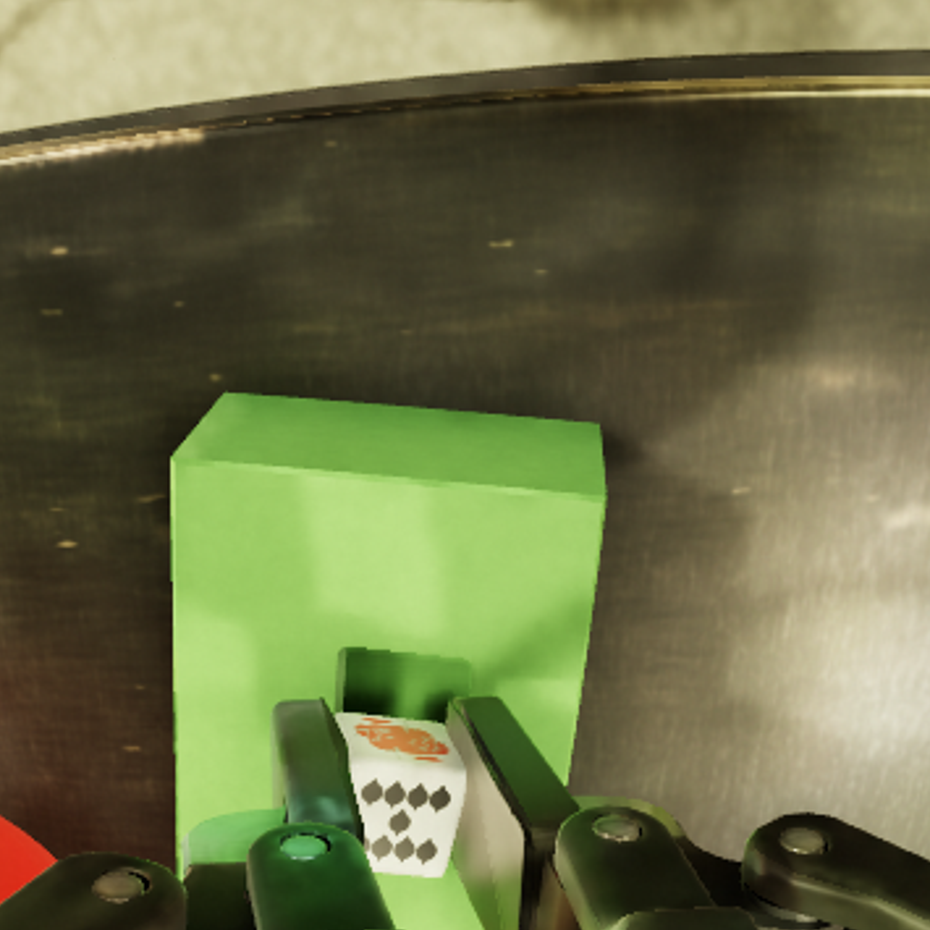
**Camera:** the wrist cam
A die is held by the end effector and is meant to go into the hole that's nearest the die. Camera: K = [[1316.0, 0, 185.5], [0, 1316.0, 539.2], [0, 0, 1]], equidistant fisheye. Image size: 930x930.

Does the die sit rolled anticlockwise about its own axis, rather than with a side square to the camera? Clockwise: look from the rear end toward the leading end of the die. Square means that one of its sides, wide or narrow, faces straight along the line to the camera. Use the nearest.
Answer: no

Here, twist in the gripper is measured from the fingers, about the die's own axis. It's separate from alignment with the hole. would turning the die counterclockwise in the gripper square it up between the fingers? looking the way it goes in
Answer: yes

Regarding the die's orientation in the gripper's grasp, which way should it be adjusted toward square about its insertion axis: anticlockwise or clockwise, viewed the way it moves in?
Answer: Anticlockwise

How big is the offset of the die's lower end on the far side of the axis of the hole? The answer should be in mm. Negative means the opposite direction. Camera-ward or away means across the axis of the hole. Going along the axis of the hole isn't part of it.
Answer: 6.2

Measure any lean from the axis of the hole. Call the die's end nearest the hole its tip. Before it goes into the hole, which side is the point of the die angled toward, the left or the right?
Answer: It's angled toward the left.

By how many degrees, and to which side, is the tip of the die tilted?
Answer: 15° to the left

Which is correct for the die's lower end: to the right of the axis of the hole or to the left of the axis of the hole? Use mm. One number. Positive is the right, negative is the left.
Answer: -1.1

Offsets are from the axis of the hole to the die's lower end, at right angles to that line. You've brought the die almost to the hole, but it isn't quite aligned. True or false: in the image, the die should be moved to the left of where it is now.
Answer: False

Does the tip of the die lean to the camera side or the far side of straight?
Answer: It leans to the far side, by 10°.

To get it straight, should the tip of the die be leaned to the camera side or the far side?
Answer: Lean it 10° to the camera side.

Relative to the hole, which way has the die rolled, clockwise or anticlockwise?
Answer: clockwise

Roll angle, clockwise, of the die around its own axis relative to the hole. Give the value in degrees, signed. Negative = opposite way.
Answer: 8
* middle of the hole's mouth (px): (400, 711)
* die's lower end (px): (378, 767)
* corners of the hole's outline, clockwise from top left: (336, 644), (473, 659), (460, 775), (330, 759)
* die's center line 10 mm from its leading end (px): (390, 801)
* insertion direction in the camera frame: [0.26, -0.39, 0.88]
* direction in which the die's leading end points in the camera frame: [-0.03, -0.27, 0.96]
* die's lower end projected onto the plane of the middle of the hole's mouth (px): (383, 746)
